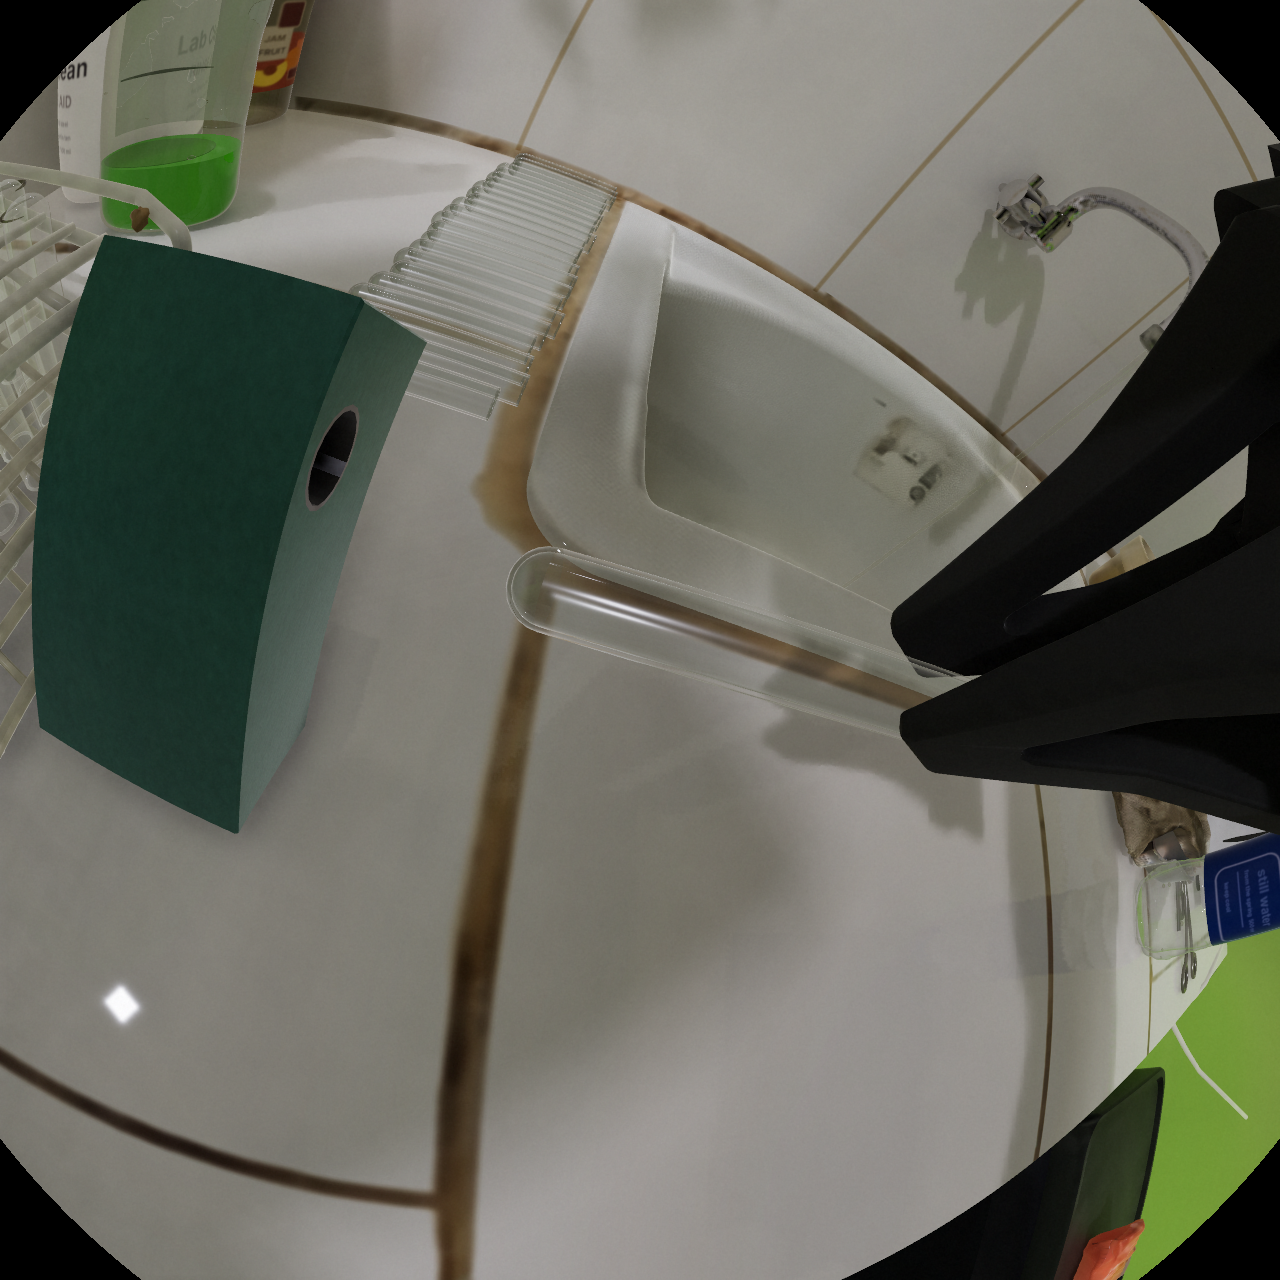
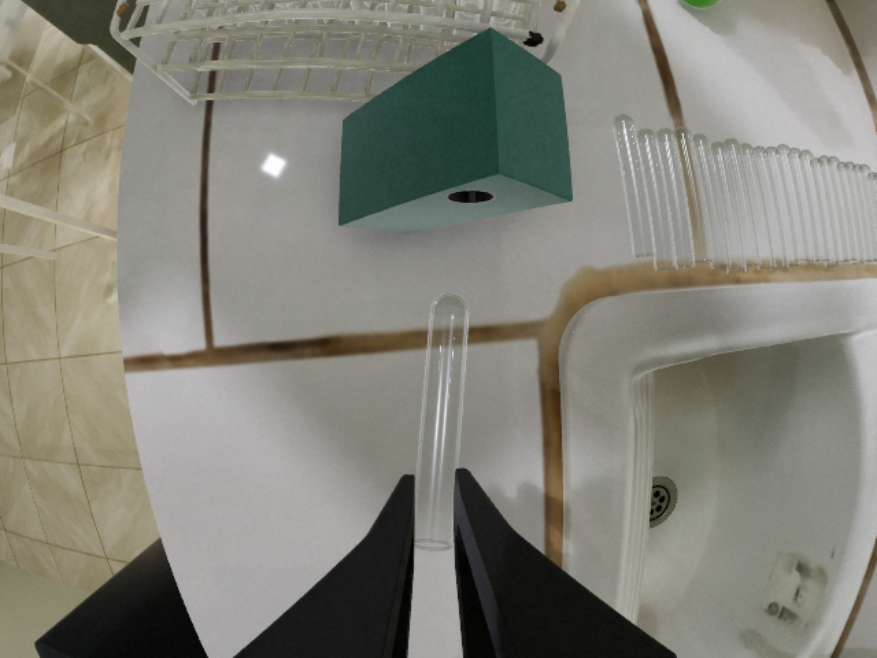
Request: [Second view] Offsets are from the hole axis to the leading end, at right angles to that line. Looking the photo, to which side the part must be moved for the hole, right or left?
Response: Right

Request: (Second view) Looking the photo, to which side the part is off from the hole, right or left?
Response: Left

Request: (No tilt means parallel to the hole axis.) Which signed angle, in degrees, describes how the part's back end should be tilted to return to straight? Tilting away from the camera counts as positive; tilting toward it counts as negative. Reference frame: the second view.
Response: +18°

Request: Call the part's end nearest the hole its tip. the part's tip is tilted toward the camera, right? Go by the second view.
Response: no

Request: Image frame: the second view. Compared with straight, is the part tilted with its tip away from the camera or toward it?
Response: It's tilted with its tip away from the camera.

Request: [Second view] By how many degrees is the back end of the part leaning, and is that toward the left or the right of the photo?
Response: 4°, toward the left.

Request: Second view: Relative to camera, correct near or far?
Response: Near

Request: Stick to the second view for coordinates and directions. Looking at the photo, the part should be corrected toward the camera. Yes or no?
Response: Yes

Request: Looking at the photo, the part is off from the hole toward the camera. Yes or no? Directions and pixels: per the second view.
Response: No
